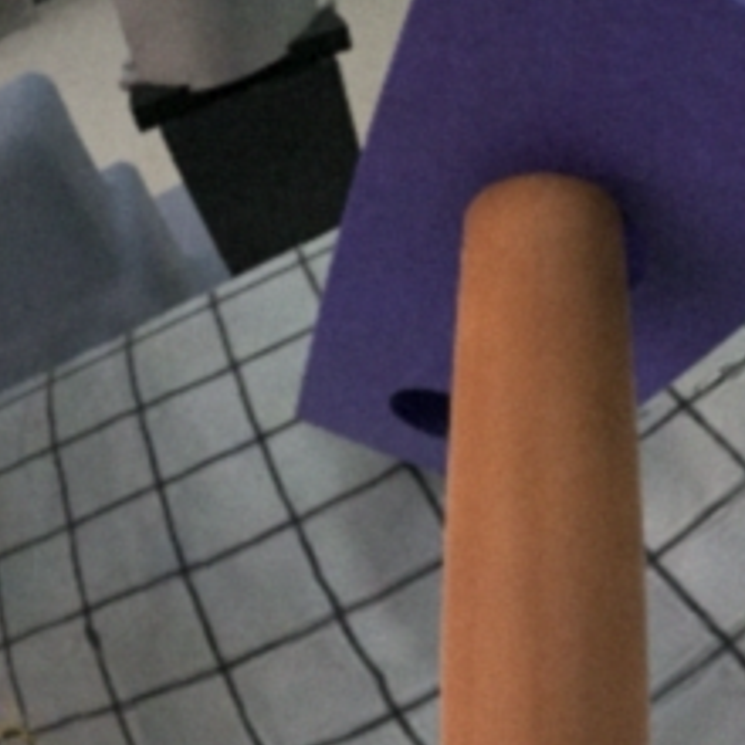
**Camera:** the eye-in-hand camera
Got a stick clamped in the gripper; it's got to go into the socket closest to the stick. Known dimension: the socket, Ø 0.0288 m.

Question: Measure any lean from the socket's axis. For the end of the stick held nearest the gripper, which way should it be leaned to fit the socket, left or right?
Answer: left
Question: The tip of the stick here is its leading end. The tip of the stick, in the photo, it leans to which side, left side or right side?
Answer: left
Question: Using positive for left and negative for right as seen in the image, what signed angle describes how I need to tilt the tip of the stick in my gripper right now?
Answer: -10°
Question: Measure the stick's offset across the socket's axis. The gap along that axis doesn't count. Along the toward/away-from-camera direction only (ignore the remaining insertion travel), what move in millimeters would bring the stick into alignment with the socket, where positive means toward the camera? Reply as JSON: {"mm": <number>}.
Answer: {"mm": -10.7}
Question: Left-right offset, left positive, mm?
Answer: 4.9 mm
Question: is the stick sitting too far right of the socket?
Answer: no
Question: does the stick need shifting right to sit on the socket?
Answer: yes
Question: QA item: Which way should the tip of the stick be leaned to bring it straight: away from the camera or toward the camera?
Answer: The tip should be leaned 11° away from the camera.
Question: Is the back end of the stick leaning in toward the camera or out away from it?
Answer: away
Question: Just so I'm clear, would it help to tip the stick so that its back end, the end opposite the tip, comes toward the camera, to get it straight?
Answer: Yes
